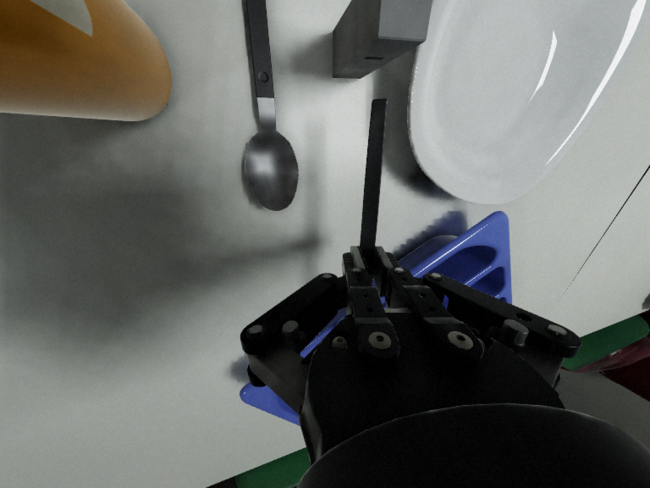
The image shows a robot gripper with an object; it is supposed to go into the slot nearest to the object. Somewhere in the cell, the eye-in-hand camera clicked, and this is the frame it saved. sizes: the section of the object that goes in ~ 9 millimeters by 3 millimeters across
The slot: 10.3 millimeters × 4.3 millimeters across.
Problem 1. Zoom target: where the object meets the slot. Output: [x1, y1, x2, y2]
[320, 10, 460, 150]
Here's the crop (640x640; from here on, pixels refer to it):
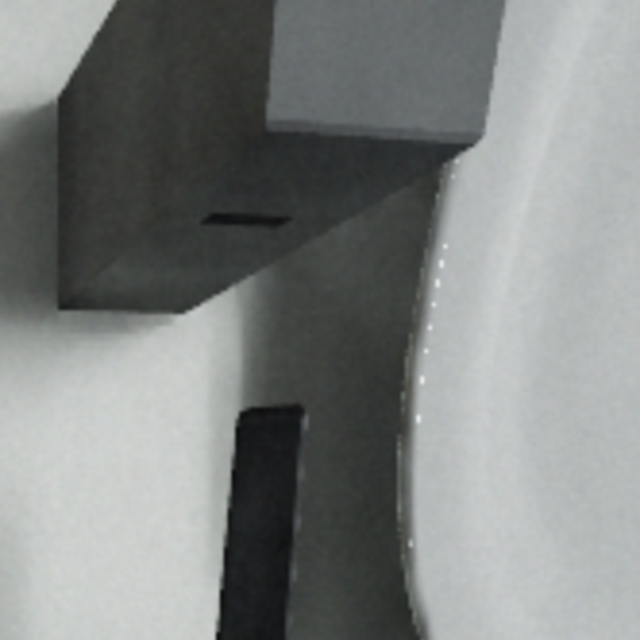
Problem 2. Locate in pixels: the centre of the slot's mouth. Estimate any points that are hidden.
x=247, y=220
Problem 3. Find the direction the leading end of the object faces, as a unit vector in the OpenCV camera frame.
[0.00, -0.91, -0.41]
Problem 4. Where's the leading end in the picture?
x=272, y=406
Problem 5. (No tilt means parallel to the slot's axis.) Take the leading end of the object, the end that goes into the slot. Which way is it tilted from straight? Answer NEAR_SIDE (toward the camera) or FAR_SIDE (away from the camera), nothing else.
FAR_SIDE
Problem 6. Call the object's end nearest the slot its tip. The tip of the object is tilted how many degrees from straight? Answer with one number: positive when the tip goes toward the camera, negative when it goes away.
-3.8°
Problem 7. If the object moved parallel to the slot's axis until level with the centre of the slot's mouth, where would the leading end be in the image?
x=290, y=213
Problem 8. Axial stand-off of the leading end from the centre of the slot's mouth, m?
0.0185 m
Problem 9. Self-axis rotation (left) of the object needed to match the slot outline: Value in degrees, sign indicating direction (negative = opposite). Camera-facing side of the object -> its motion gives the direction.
-30.3
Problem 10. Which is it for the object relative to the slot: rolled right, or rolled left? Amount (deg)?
30.3° left
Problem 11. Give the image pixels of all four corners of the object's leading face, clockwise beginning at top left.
x=236, y=406, x=307, y=401, x=308, y=406, x=239, y=410
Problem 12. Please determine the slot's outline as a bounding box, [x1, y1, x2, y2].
[199, 212, 295, 227]
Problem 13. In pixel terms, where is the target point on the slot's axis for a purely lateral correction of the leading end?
x=232, y=409
